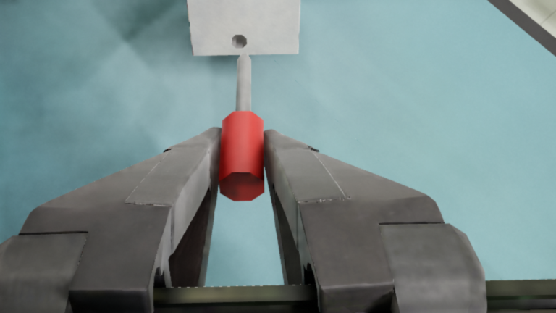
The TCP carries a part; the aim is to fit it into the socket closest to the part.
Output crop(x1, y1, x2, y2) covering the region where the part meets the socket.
crop(190, 0, 340, 150)
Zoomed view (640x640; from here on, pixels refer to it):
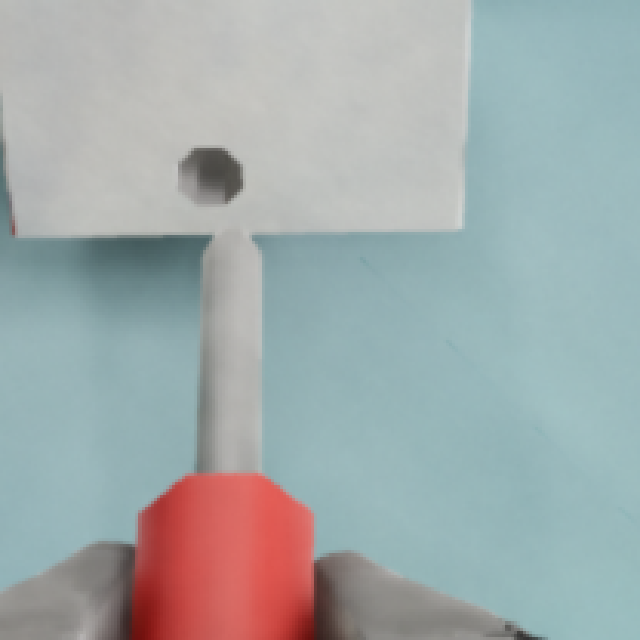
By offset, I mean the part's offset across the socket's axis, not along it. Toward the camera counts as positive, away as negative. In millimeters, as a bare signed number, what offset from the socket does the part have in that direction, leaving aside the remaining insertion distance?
7.8
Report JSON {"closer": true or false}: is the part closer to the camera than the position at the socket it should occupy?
{"closer": true}
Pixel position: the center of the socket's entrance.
(209, 177)
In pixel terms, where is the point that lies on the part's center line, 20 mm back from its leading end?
(229, 382)
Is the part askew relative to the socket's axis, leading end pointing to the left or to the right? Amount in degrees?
1° right
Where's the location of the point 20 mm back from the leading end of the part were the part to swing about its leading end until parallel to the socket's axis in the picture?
(232, 373)
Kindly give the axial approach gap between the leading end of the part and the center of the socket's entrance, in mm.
21.9
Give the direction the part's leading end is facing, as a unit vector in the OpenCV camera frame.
[-0.03, -0.73, 0.68]
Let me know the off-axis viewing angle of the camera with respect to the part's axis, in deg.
36
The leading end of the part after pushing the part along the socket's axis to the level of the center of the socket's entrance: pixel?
(233, 105)
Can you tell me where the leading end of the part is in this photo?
(232, 235)
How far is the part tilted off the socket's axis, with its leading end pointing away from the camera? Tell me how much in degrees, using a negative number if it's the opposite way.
-3
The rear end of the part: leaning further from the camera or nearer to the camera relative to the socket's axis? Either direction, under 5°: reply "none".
none
